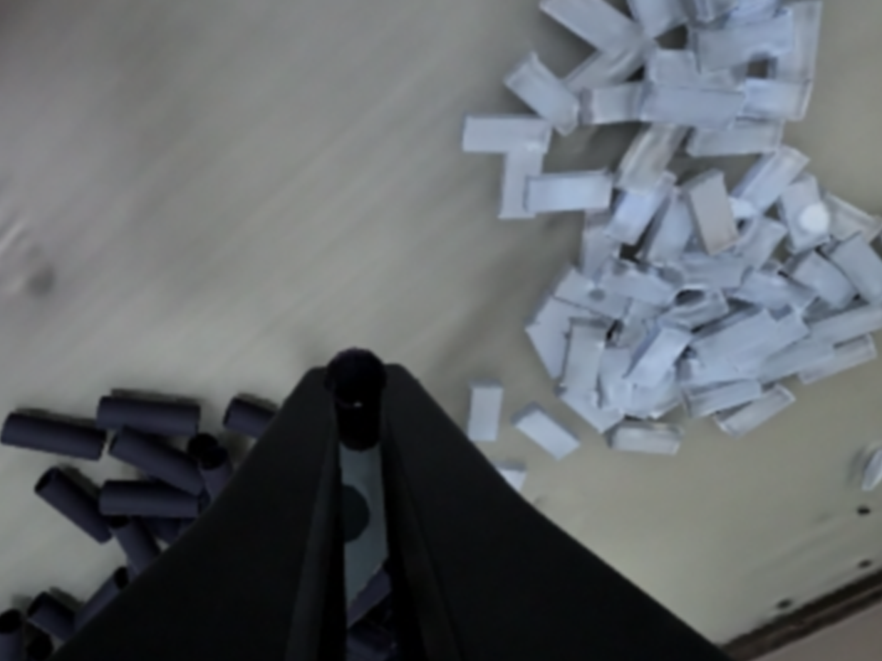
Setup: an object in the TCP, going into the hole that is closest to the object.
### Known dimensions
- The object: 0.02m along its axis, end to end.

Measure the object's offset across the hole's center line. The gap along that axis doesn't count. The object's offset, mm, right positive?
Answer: 2.9 mm
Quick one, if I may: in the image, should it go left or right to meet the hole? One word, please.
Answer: left
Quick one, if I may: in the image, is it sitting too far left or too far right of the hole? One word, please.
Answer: right
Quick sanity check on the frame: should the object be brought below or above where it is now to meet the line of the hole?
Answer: Below
